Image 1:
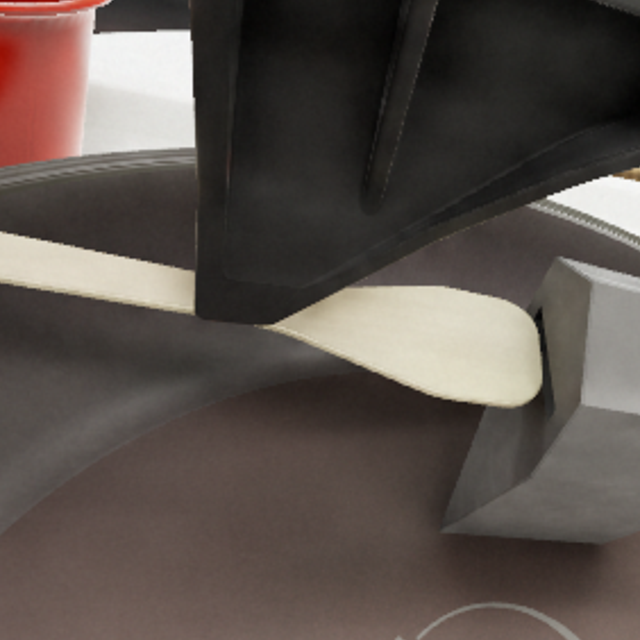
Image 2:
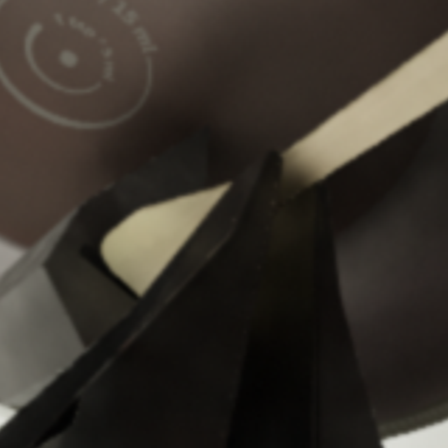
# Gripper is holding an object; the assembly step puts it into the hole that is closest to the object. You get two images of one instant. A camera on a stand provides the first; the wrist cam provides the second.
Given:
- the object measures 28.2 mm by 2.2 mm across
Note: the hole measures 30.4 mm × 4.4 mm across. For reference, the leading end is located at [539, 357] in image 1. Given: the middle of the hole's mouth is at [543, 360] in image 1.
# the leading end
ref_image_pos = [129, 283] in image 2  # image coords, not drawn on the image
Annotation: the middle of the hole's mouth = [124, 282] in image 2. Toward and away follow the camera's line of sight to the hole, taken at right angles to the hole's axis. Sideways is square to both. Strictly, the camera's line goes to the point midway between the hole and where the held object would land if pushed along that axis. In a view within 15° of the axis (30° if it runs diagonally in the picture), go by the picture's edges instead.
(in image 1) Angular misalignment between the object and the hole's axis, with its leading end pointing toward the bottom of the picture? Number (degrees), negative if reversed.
-0.5

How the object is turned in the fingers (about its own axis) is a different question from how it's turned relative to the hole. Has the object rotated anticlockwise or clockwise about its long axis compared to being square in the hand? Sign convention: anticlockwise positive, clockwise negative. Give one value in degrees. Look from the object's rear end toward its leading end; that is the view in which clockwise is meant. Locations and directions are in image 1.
-12.2

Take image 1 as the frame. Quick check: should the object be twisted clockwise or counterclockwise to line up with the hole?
counterclockwise

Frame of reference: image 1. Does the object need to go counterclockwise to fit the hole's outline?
Yes

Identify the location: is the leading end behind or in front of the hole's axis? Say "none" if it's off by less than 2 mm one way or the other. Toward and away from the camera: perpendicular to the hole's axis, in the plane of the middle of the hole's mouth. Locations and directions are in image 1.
none

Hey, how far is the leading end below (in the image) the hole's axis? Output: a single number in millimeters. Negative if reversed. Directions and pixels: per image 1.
-0.5
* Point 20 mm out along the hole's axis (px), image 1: [454, 343]
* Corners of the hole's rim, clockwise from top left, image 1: [541, 305], [555, 410], [547, 422], [533, 317]
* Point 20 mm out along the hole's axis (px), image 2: [168, 254]
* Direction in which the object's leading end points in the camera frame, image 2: [-0.52, 0.43, 0.74]
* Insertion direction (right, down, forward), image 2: [-0.52, 0.42, 0.74]
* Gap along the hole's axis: 0.9 mm
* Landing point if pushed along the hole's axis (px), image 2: [127, 284]
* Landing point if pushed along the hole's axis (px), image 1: [543, 357]
